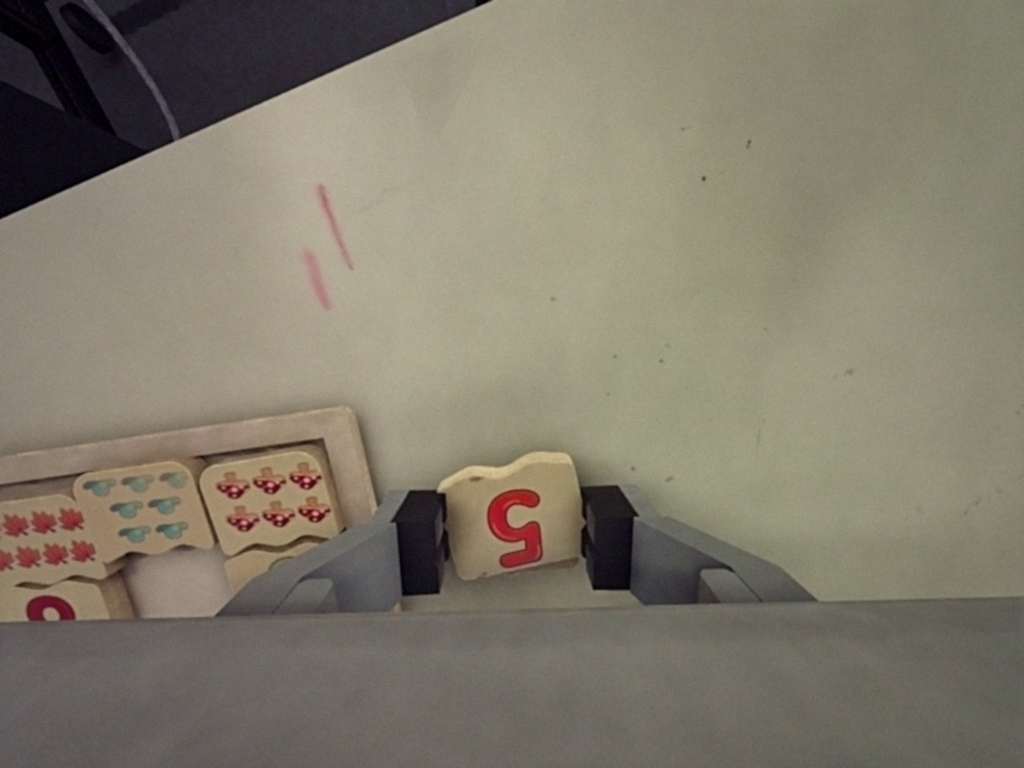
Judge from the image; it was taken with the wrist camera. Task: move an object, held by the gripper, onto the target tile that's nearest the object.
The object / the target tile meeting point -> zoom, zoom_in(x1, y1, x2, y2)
zoom_in(370, 380, 680, 690)
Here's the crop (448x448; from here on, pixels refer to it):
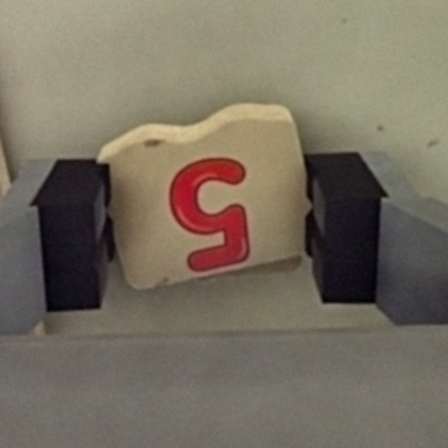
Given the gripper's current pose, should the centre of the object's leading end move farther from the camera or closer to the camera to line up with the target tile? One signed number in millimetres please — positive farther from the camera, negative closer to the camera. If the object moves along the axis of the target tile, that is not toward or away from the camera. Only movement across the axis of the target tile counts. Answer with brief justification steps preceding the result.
Leading end at [207, 183], target tile at [208, 216]
Gap along the axis ≈ 3.3 mm
Pushed straight on, it lands at [207, 174]
Its miss has a component of 41.8 px closer to the camera
Scale that way ≈ 4.73 px/mm
Offset = 41.8 / 4.73 = 8.8 mm
Final answer: 8.8
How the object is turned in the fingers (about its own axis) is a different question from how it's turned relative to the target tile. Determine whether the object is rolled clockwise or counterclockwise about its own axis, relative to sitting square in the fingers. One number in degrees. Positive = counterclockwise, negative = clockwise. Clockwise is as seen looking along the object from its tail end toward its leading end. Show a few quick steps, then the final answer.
Across its leading end, its midline runs from [115, 204] to [300, 163]
Square in the fingers, that would run from [111, 186] to [302, 181]
So it's rolled about 12° counterclockwise
Final answer: 12
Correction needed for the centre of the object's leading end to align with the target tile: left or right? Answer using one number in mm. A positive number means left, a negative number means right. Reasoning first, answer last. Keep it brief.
Leading end at [207, 183], target tile at [208, 216]
Gap along the axis ≈ 3.3 mm
Pushed straight on, it lands at [207, 174]
Its miss has a component of 1.0 px left
Scale that way ≈ 5.14 px/mm
Offset = 1.0 / 5.14 = 0.2 mm
Final answer: -0.2
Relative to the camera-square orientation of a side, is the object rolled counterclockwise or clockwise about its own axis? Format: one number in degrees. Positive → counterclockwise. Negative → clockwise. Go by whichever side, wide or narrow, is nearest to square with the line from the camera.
12
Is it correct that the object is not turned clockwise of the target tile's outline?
Yes
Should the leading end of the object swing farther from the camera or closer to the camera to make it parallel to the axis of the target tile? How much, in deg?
1 degree farther
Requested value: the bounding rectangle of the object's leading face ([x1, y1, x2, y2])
[94, 92, 315, 269]
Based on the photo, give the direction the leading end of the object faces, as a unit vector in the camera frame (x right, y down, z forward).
[-0.01, -0.18, 0.98]
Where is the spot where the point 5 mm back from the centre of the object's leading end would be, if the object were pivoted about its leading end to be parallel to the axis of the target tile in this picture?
[207, 199]
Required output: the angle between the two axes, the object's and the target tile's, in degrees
1
